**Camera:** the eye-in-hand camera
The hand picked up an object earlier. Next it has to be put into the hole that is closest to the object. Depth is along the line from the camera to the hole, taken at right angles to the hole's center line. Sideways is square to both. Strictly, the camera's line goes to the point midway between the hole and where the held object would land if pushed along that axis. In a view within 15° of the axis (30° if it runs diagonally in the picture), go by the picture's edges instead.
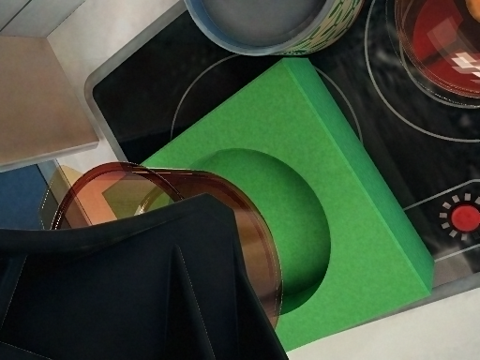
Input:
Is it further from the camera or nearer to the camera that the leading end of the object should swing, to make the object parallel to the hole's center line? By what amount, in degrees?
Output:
Further, 3.9°

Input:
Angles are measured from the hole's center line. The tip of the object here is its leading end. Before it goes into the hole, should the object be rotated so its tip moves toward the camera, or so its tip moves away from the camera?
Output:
It should be rotated so its tip moves away from the camera.

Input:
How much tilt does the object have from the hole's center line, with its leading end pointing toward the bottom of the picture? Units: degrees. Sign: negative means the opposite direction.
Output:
16.7

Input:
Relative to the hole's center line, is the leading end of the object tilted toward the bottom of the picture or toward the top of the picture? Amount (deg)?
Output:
Down, 16.7°

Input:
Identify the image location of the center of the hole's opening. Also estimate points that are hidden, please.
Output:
(242, 236)

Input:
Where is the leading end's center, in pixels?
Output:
(198, 271)

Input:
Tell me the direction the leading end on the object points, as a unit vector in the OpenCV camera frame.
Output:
[0.60, -0.03, 0.80]

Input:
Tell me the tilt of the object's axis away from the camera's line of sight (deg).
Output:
43.6°

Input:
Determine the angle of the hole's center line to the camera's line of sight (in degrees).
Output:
30.5°

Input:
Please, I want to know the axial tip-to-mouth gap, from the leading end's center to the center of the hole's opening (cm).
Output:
4.28 cm

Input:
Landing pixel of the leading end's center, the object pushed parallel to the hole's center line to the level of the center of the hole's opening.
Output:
(242, 236)

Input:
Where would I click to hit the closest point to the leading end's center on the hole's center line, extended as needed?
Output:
(199, 271)
